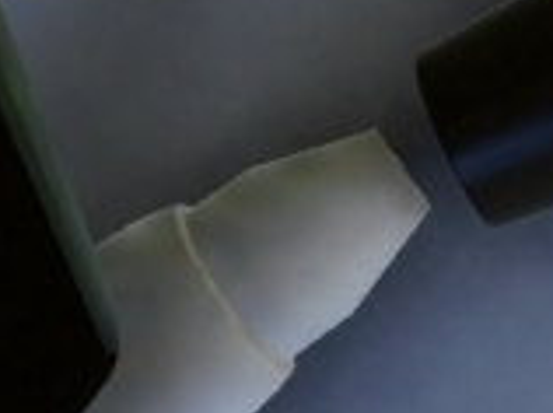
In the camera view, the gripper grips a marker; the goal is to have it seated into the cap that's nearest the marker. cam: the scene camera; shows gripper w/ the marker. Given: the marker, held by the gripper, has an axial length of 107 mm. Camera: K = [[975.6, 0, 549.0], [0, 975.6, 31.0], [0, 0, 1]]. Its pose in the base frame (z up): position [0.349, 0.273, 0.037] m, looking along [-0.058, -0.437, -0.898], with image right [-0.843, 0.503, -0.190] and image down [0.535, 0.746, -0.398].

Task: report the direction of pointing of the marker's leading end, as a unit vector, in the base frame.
[-0.99, -0.10, -0.10]
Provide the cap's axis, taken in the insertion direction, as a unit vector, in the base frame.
[-0.99, 0.15, 0.01]
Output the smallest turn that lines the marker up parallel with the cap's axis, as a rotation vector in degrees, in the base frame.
[1, 6, -14]
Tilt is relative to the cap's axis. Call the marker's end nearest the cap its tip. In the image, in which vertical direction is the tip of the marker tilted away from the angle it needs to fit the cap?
Up
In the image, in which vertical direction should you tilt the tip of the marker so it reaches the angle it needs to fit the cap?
Down
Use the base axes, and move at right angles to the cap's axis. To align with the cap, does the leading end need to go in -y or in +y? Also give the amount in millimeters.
0.1 mm -y
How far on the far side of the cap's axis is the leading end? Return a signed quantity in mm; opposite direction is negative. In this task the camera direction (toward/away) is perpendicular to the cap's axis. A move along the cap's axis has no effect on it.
0.0
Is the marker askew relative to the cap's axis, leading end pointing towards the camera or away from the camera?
away
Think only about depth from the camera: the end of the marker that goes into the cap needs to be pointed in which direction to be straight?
Toward the camera
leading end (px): (403, 168)
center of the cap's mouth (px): (456, 141)
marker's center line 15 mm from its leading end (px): (248, 278)
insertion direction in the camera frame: [0.91, -0.42, -0.01]
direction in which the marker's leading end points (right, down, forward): [0.80, -0.56, 0.19]
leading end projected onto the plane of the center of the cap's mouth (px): (457, 143)
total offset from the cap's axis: 0.2 mm
